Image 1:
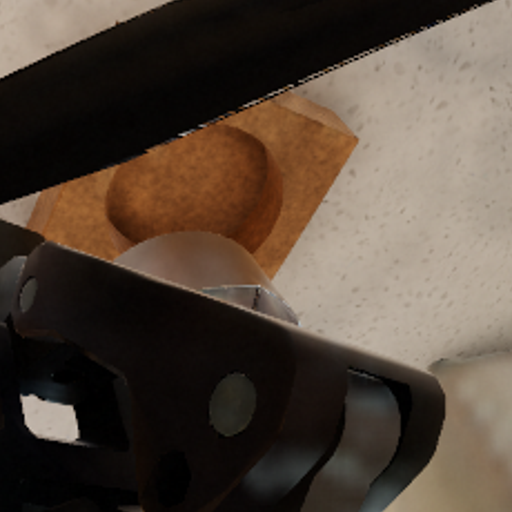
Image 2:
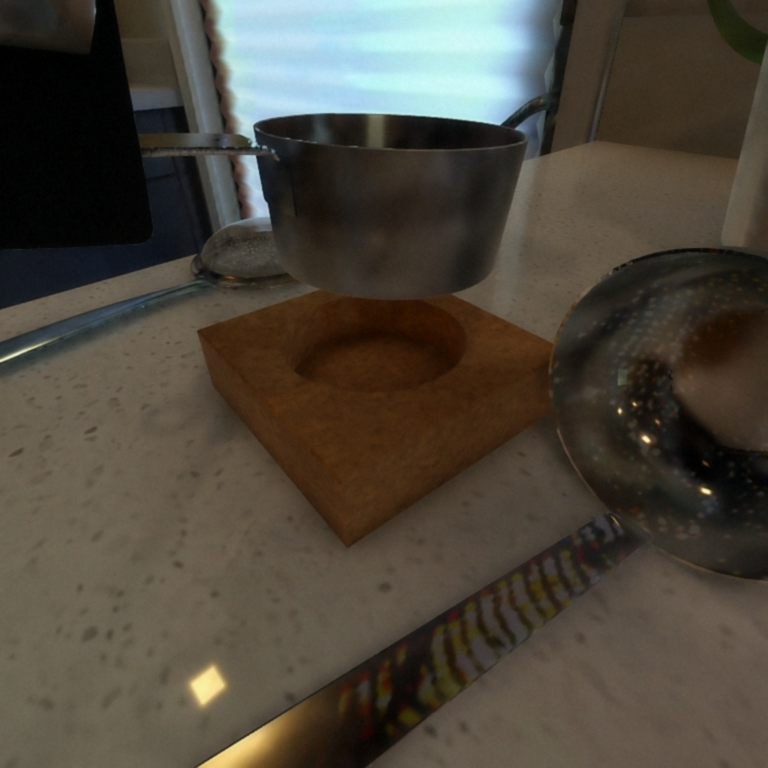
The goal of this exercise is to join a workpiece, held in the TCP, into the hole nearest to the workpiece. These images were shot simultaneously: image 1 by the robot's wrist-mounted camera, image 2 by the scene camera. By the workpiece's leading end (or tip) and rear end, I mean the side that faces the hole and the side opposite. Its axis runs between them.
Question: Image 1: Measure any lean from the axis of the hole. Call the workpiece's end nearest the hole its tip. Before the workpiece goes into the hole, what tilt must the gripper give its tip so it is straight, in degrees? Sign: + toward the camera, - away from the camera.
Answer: -2°
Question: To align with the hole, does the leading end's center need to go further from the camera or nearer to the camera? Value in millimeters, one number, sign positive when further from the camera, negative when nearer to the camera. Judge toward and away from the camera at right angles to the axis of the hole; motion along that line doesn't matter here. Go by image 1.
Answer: -7
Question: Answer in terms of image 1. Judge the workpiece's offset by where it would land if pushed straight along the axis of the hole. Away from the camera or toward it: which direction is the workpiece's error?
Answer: Away from the camera.
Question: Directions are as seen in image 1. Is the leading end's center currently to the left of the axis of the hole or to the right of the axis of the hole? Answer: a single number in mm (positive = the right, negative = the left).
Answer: -16
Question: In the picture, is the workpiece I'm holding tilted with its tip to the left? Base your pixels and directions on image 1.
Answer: Yes
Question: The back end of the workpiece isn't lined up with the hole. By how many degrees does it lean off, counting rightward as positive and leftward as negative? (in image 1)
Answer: +3°
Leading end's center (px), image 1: [174, 304]
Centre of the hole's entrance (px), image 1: [195, 206]
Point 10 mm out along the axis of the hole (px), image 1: [203, 223]
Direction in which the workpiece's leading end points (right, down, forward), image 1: [-0.23, -0.58, 0.78]
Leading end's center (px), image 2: [386, 257]
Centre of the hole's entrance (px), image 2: [373, 336]
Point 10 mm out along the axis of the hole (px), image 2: [372, 307]
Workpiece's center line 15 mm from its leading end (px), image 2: [388, 191]
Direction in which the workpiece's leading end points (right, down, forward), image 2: [-0.03, 0.82, 0.57]
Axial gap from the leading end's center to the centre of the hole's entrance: 32 mm
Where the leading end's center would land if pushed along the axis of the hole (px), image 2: [387, 366]
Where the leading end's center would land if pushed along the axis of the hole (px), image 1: [154, 240]
